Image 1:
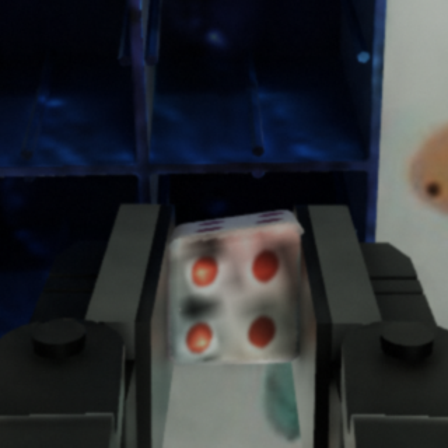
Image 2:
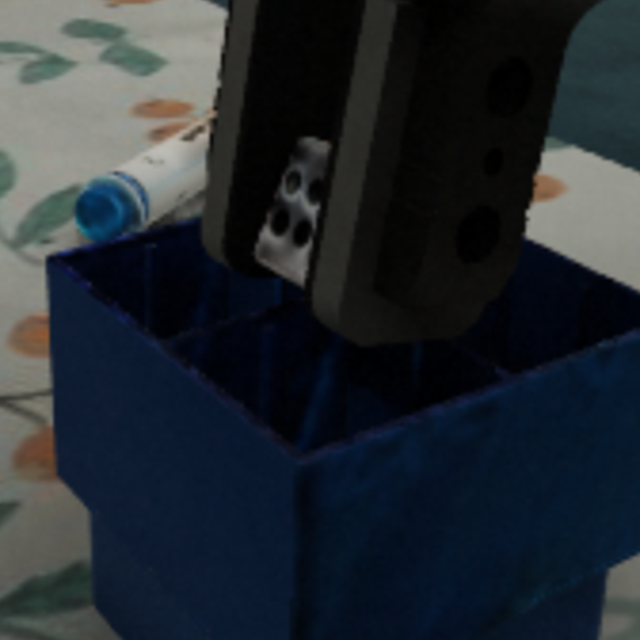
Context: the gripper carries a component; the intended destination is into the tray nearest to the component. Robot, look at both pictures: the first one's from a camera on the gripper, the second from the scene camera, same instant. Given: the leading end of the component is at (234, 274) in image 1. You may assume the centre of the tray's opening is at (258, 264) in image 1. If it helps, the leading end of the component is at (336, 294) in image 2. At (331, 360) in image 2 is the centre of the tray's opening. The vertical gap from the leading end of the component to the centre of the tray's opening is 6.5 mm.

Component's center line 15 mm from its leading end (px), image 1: (235, 293)
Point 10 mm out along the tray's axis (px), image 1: (262, 309)
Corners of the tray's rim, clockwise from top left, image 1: (148, 174), (368, 170), (360, 348), (155, 353)
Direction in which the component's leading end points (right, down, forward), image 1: [-0.02, 0.04, 1.00]
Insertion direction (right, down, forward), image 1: [-0.05, -0.40, 0.91]
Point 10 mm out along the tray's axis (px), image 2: (334, 284)
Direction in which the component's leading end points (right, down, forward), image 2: [-0.37, 0.93, 0.07]
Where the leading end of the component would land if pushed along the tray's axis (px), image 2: (334, 342)
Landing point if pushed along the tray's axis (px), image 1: (233, 246)

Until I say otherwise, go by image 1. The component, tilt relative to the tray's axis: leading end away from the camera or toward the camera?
Away

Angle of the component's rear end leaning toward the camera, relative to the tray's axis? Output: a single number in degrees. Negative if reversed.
26

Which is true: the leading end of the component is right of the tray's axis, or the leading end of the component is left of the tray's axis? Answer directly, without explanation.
Left

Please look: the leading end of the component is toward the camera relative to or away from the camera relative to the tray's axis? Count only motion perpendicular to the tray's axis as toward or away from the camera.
Toward

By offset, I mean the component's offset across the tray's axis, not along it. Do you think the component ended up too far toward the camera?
Yes
